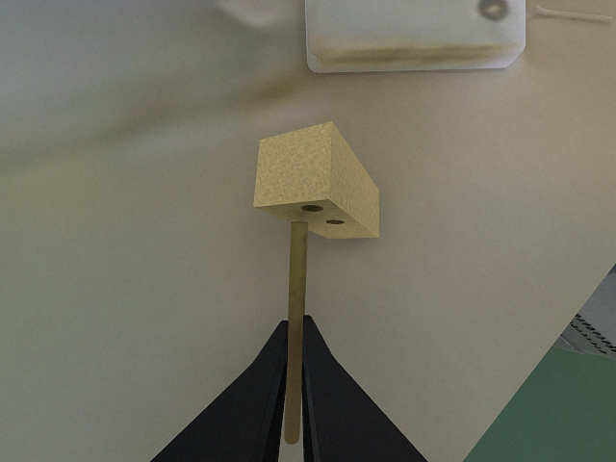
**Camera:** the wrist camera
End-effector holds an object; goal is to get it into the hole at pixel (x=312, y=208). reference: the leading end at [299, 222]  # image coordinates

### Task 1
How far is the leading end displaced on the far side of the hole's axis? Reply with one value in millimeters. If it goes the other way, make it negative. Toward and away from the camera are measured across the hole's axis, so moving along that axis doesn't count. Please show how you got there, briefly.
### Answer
Leading end at [299, 222], hole at [312, 208]
Gap along the axis ≈ 3.4 mm
Pushed straight in, it lands at [300, 213]
Its miss has a component of 6.1 px farther from the camera
Scale that way ≈ 0.7 px/mm
Offset = 6.1 / 0.7 = 8.7 mm
Answer: 8.7

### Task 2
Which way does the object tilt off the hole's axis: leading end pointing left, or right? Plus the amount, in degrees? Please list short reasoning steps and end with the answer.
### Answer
Leading end at [299, 222]
50 mm back along its center line: [295, 340]
If it were straight, that would be at [291, 359]
The difference has a component of 2.4 px right
At about 2.58 px/mm, that's 2.4 / 2.58 = 0.9 mm
Its back end leans asin(0.9 / 50) = 1° that way, so its leading end points left
Answer: Left, 1 deg

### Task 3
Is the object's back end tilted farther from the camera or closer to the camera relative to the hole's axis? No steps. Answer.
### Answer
Farther

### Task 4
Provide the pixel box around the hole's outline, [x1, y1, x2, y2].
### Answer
[300, 205, 323, 211]

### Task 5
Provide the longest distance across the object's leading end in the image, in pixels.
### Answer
18 px

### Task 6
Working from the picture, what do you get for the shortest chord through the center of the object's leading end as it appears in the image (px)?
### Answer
2 px

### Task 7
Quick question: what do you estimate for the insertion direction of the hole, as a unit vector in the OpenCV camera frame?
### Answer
[0.05, -0.98, 0.19]

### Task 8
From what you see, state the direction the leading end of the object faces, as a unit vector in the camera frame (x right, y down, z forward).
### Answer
[0.04, -0.99, -0.14]
